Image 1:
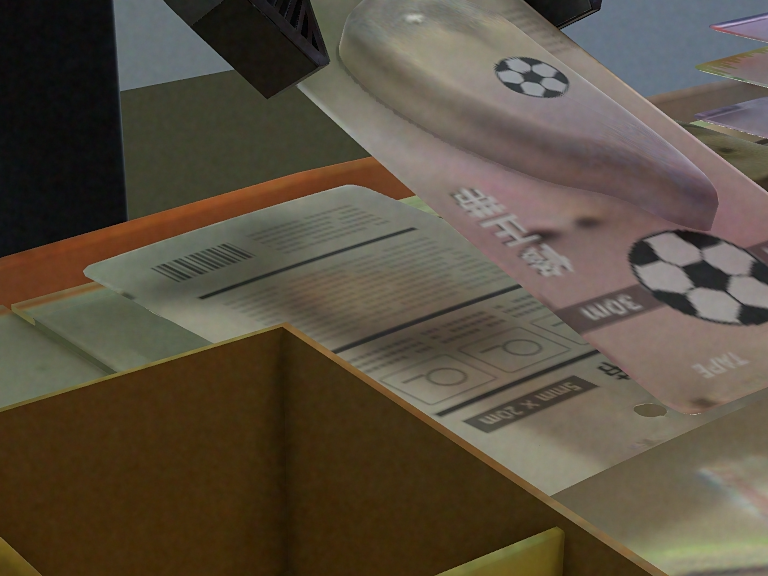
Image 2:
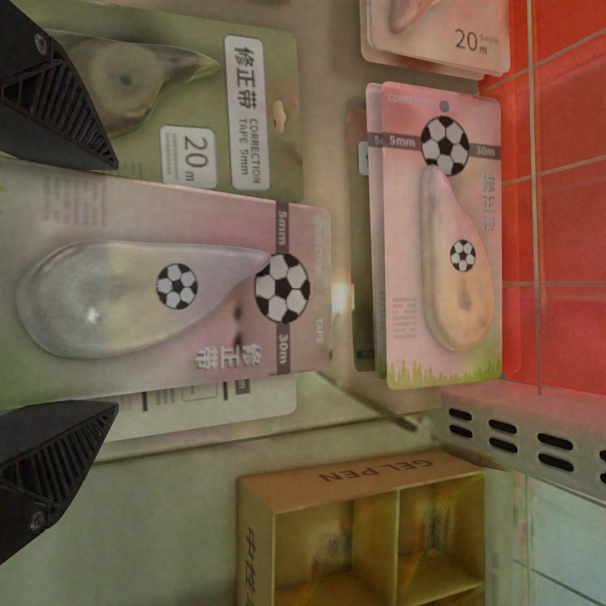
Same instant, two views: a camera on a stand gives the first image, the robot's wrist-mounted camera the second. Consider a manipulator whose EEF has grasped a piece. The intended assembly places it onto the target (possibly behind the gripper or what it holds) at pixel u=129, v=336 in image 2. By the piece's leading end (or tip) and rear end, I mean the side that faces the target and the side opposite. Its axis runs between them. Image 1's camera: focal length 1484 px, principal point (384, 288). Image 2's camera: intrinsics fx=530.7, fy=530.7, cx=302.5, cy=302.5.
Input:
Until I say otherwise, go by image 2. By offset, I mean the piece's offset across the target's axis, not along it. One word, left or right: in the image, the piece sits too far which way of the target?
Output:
right

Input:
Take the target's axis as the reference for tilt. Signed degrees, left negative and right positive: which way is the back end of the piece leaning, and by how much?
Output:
+19°

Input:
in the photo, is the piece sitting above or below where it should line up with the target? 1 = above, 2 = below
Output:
1

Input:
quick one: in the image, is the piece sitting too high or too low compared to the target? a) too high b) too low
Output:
a
